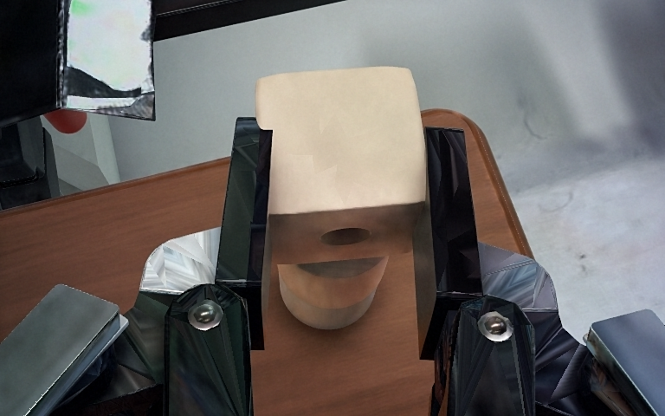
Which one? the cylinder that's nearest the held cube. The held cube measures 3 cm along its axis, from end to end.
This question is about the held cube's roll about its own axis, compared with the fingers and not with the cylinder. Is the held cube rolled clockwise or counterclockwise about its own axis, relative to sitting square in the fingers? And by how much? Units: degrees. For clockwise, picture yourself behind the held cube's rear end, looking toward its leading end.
counterclockwise, 8 degrees

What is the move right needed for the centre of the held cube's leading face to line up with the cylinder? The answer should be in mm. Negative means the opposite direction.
0.1

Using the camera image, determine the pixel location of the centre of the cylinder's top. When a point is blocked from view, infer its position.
[335, 216]

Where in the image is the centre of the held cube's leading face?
[335, 198]

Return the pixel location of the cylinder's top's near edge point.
[329, 278]

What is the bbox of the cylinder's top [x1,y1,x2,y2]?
[270, 158, 398, 278]

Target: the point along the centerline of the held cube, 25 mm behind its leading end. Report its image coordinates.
[340, 148]

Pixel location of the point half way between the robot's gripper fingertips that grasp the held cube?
[347, 155]

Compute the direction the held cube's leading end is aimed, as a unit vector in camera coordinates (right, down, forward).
[-0.03, 0.36, 0.93]

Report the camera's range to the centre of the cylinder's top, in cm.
17.4 cm

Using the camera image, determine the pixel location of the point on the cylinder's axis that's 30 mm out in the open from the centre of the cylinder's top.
[339, 158]

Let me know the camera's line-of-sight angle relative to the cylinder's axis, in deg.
22 degrees

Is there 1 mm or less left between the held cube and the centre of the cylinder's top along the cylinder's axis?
no

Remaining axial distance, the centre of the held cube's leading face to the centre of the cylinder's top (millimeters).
10.7 mm

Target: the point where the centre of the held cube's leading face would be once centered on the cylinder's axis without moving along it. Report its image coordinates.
[336, 197]

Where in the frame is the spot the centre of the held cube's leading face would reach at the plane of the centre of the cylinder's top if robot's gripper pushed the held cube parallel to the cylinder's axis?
[334, 217]

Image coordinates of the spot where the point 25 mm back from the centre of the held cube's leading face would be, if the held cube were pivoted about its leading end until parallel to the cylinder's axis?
[340, 146]
